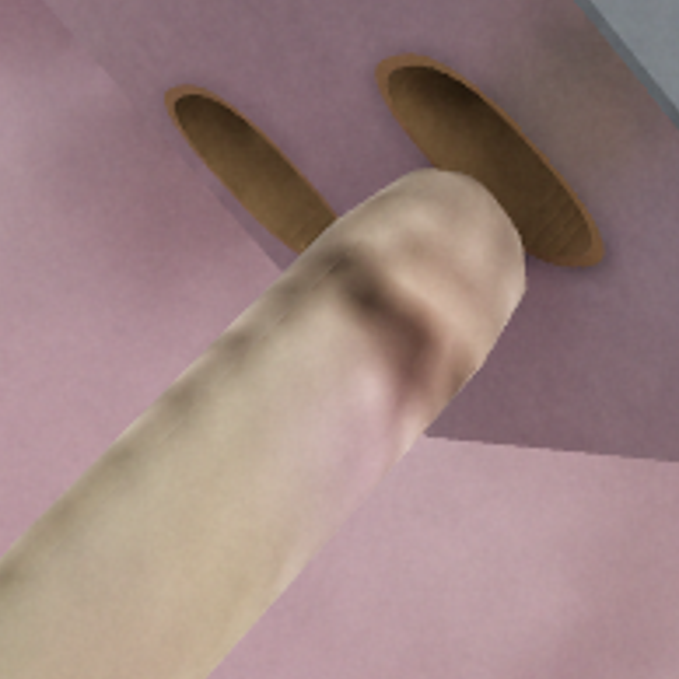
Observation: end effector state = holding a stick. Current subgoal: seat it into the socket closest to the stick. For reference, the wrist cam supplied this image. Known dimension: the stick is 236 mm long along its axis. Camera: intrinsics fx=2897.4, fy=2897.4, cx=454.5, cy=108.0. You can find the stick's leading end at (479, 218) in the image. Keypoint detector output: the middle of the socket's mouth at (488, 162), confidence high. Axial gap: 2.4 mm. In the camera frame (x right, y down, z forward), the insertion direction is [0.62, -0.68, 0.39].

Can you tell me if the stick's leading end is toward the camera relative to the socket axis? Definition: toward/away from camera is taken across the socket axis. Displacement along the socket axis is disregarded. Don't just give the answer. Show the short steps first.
Leading end at (479, 218), socket at (488, 162)
Gap along the axis ≈ 2.4 mm
Pushed straight in, it lands at (499, 195)
Its miss has a component of 17.4 px away from the camera
Scale that way ≈ 5.23 px/mm
Offset = 17.4 / 5.23 = 3.3 mm
So: No
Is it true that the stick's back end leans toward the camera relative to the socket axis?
Yes
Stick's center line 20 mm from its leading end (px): (318, 388)
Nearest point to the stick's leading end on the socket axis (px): (468, 185)
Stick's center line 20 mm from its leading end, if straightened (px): (303, 415)
